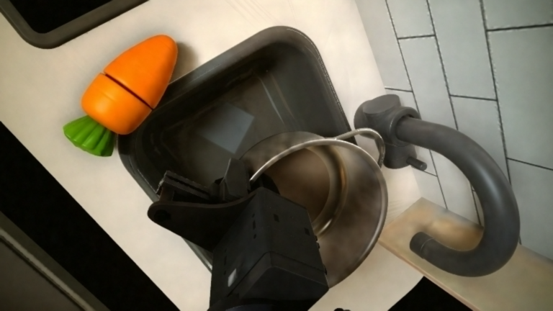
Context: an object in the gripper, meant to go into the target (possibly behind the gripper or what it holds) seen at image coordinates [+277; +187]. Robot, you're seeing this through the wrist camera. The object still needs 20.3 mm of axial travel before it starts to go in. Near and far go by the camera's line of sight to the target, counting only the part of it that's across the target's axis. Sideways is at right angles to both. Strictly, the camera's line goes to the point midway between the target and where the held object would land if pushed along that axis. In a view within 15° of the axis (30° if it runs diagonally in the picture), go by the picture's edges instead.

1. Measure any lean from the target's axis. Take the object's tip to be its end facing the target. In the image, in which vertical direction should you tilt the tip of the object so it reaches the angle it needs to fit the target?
Down
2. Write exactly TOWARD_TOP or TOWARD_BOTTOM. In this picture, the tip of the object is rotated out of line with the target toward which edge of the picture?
TOWARD_TOP
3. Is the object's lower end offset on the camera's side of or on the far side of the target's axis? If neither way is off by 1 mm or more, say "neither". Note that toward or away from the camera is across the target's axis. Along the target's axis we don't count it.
camera's side
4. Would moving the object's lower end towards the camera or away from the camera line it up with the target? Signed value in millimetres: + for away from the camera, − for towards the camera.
2.5
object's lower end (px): (285, 193)
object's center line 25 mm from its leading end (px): (298, 207)
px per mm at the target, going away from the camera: 1.0
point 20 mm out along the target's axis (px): (286, 195)
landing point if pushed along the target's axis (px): (276, 185)
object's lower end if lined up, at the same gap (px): (287, 196)
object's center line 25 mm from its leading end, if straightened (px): (299, 205)
